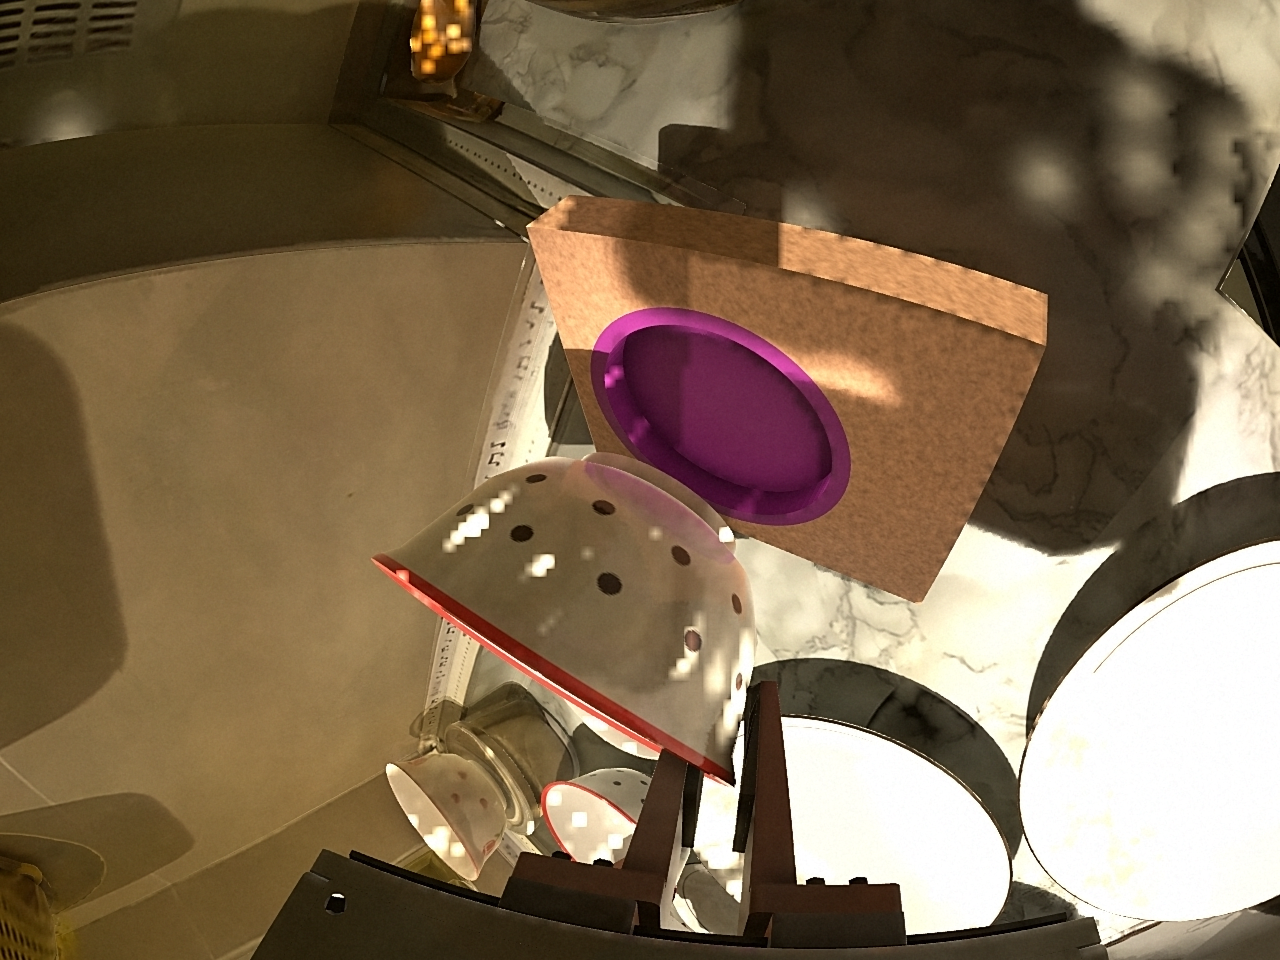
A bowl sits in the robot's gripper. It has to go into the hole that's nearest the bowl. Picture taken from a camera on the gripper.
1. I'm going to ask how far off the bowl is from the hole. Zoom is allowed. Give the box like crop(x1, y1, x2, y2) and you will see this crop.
crop(420, 80, 1090, 750)
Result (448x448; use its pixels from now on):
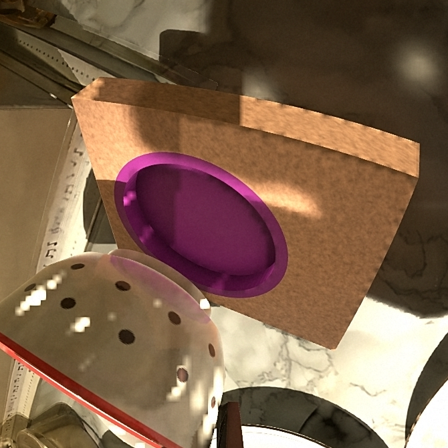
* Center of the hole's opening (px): (194, 234)
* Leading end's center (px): (157, 288)
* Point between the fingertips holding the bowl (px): (205, 425)
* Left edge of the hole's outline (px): (124, 188)
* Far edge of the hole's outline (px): (171, 268)
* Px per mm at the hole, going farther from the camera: 1.3
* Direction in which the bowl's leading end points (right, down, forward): [0.50, -0.77, 0.39]
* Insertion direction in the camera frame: [0.52, -0.72, 0.46]
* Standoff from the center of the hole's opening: 25.0 mm
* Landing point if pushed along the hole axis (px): (183, 249)

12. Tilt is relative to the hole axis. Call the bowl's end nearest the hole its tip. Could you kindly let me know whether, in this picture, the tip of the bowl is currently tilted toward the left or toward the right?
The tip is tilted toward the left.

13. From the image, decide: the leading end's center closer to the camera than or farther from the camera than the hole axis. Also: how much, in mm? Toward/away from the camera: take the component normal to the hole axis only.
15.6 mm farther

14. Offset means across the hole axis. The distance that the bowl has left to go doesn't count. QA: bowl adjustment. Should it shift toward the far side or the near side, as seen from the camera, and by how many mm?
Near side, 15.6 mm

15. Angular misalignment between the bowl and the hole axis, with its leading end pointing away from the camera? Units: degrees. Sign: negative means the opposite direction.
-5

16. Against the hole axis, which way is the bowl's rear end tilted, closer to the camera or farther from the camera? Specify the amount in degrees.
5° farther
